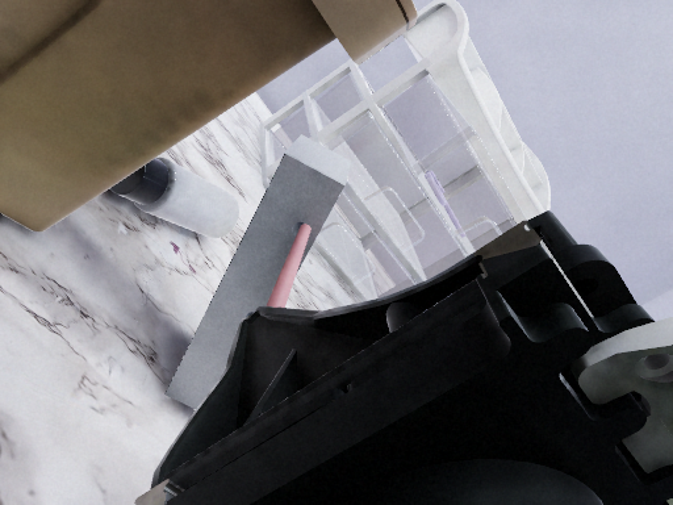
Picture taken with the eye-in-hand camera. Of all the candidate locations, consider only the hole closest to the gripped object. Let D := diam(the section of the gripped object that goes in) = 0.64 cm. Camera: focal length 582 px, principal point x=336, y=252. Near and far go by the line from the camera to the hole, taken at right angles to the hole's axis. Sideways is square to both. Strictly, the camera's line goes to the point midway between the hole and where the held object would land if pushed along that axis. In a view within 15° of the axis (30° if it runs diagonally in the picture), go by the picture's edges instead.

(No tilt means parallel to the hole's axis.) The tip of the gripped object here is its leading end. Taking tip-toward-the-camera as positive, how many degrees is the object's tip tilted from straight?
25 degrees
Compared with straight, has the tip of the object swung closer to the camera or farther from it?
closer
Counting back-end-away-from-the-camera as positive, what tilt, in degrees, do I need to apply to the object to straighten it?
-25 degrees
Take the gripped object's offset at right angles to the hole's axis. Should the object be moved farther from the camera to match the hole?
Yes
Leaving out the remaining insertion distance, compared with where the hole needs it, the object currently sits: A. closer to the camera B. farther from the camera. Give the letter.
A
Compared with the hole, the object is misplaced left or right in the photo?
Right
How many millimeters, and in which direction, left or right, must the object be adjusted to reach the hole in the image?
2 mm, left
